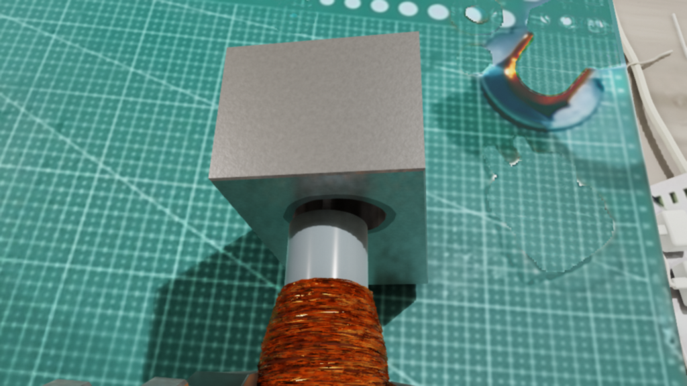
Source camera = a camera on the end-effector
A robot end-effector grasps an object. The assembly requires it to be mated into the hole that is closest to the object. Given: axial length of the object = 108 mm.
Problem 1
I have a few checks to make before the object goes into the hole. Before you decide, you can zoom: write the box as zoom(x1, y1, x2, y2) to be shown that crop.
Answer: zoom(200, 96, 490, 386)
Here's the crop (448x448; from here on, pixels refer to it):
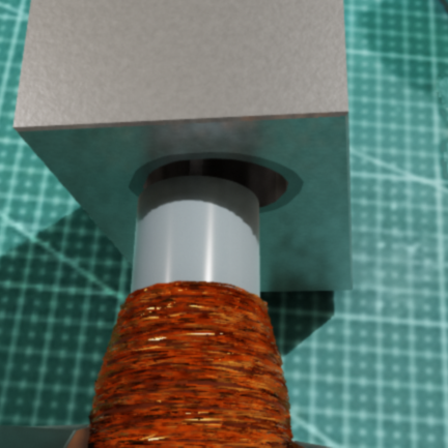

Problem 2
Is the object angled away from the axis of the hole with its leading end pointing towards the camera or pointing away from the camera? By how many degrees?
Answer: Away, 6°

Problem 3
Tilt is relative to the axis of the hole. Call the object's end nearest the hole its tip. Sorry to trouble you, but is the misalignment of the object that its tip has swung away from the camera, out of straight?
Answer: Yes
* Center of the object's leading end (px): [198, 204]
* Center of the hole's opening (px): [215, 187]
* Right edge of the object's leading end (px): [259, 206]
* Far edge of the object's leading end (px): [198, 230]
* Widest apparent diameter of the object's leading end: 122 px
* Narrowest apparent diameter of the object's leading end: 55 px
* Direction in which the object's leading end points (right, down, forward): [0.02, -0.86, 0.51]
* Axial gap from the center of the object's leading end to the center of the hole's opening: 0.4 cm
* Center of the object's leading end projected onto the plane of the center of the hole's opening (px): [199, 186]
